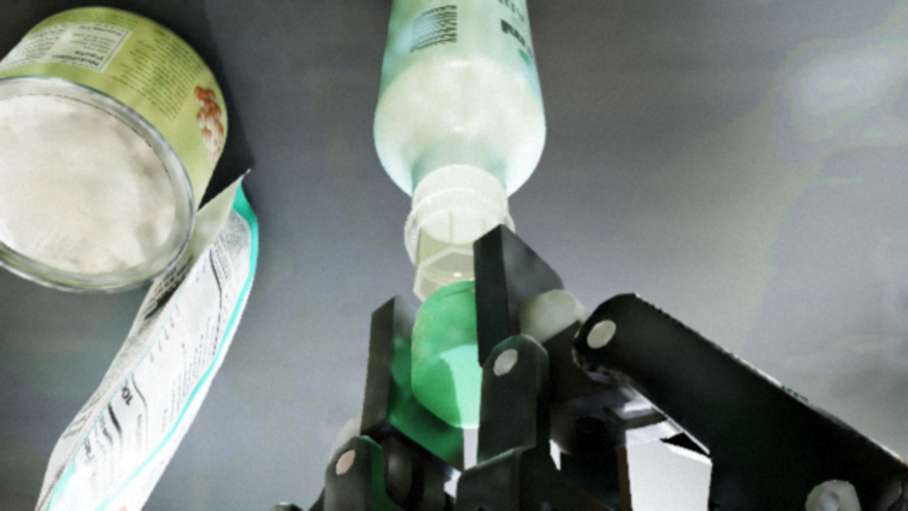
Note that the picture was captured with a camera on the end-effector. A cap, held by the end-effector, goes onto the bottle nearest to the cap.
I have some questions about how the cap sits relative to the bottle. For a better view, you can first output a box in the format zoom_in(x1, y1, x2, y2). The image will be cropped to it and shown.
zoom_in(350, 210, 570, 430)
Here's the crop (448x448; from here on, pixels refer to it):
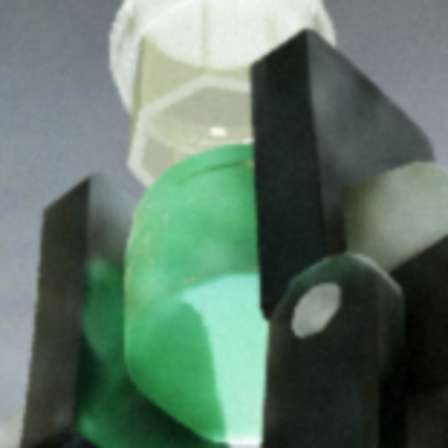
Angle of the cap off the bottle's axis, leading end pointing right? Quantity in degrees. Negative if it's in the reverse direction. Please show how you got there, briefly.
Leading end at (250, 235)
10 mm back along its center line: (252, 301)
If it were straight, that would be at (252, 302)
The difference has a component of 0.3 px right
At about 9.98 px/mm, that's 0.3 / 9.98 = 0.0 mm
Its tail end leans asin(0.0 / 10) = 0° that way
Answer: 0
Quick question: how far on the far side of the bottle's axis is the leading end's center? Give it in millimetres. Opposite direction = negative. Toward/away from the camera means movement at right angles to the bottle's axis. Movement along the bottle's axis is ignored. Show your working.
Leading end at (250, 235), bottle at (222, 151)
Gap along the axis ≈ 8.7 mm
Pushed straight on, it lands at (249, 182)
Its miss has a component of 31.1 px farther from the camera
Scale that way ≈ 7.17 px/mm
Offset = 31.1 / 7.17 = 4.3 mm
Answer: 4.3
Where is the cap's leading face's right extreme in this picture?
(370, 234)
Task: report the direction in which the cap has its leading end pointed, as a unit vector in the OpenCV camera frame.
[0.00, -0.60, 0.80]
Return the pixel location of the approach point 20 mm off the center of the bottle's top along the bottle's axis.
(223, 279)
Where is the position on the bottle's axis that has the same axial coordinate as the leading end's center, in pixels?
(223, 204)
